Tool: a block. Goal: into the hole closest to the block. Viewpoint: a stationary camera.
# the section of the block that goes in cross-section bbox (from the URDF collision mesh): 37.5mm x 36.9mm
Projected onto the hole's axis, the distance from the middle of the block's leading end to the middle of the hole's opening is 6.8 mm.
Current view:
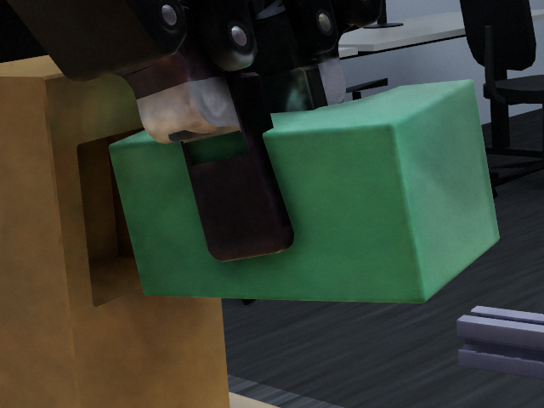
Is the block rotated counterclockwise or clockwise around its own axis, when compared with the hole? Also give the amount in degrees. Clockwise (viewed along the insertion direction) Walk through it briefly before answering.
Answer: Across its leading end, its midline runs from (157, 123) to (190, 268)
Matched to the hole, that would run from (162, 122) to (186, 270)
So it's rolled about 6° counterclockwise
=> Counterclockwise, 6 deg

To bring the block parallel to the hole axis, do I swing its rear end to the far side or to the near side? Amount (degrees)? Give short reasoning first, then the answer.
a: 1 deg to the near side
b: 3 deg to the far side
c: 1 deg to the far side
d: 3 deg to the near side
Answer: Leading end at (174, 197)
50 mm back along its center line: (349, 191)
If it were straight, that would be at (354, 211)
The difference has a component of 5.1 px to the near side
At about 2.28 px/mm, that's 5.1 / 2.28 = 2.2 mm
Its rear end leans asin(2.2 / 50) = 3° that way, so its leading end points to the far side
=> b

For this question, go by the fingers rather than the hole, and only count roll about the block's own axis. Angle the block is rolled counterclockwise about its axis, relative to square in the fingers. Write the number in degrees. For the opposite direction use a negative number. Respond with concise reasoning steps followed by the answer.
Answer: Across its leading end, its midline runs from (157, 123) to (190, 268)
Square in the fingers, that would run from (163, 121) to (185, 271)
So it's rolled about 7° counterclockwise
=> 7

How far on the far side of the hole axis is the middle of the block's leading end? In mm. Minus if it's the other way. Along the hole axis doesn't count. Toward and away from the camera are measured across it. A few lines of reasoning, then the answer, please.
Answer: Leading end at (174, 197), hole at (139, 208)
Gap along the axis ≈ 6.8 mm
Pushed straight in, it lands at (152, 195)
Its miss has a component of 11.3 px to the far side
Scale that way ≈ 2.63 px/mm
Offset = 11.3 / 2.63 = 4.3 mm
=> 4.3
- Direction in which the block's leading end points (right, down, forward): [-0.81, 0.02, 0.59]
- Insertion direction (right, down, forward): [-0.83, -0.07, 0.55]
